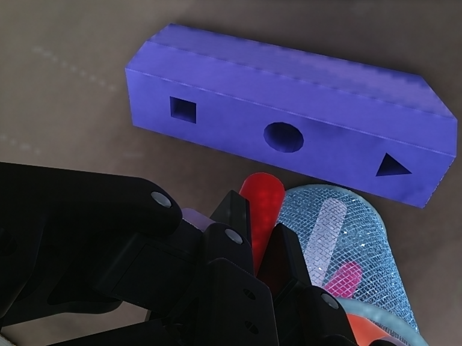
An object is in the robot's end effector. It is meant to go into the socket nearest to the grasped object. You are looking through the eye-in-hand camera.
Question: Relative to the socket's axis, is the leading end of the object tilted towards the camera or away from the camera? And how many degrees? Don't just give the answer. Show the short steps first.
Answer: Leading end at (265, 187)
10 mm back along its center line: (257, 206)
If it were straight, that would be at (257, 208)
The difference has a component of 2.1 px towards the camera
At about 1.73 px/mm, that's 2.1 / 1.73 = 1.2 mm
Its back end leans asin(1.2 / 10) = 7° that way, so its leading end points away from the camera
=> 7° away
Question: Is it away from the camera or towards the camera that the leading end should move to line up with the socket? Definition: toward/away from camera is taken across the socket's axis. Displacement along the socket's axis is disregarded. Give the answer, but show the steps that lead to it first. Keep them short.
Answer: Leading end at (265, 187), socket at (283, 137)
Gap along the axis ≈ 30.0 mm
Pushed straight in, it lands at (286, 131)
Its miss has a component of 7.4 px towards the camera
Scale that way ≈ 1.8 px/mm
Offset = 7.4 / 1.8 = 4.1 mm
=> Away
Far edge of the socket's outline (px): (278, 151)
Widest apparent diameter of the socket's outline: 42 px
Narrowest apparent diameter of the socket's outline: 29 px
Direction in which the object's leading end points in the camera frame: [0.31, -0.63, 0.71]
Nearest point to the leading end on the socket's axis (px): (262, 193)
